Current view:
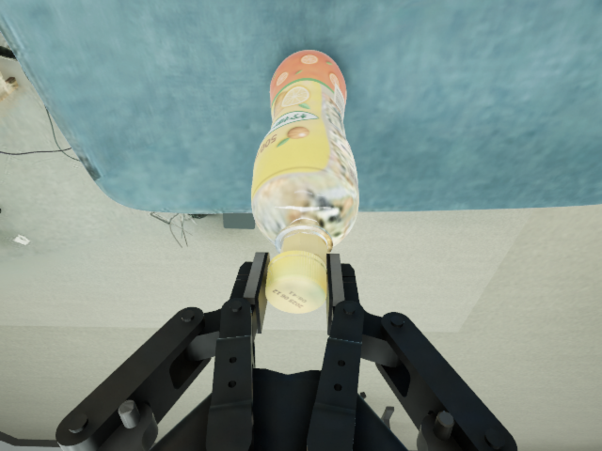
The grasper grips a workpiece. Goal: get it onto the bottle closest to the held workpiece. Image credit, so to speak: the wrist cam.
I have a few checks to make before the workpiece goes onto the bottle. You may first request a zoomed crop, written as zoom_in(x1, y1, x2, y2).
zoom_in(240, 220, 350, 330)
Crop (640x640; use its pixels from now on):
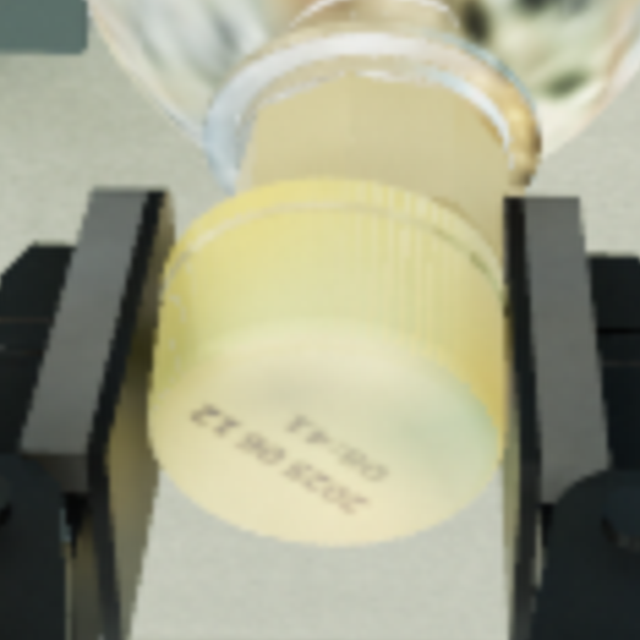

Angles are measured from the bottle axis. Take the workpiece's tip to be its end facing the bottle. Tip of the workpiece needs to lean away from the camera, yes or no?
No

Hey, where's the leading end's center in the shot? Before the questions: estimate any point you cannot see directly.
(334, 295)

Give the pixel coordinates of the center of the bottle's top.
(368, 271)

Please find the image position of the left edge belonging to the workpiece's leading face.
(162, 287)

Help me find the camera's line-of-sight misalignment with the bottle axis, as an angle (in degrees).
53°

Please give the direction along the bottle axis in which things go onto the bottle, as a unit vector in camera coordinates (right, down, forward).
[0.03, -0.72, 0.69]

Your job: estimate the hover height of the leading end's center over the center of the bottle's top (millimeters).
3 mm

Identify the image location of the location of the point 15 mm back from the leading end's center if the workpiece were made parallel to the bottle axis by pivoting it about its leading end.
(328, 439)

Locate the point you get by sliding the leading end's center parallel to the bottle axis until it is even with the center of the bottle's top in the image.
(335, 272)

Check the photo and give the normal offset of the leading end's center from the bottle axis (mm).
3 mm
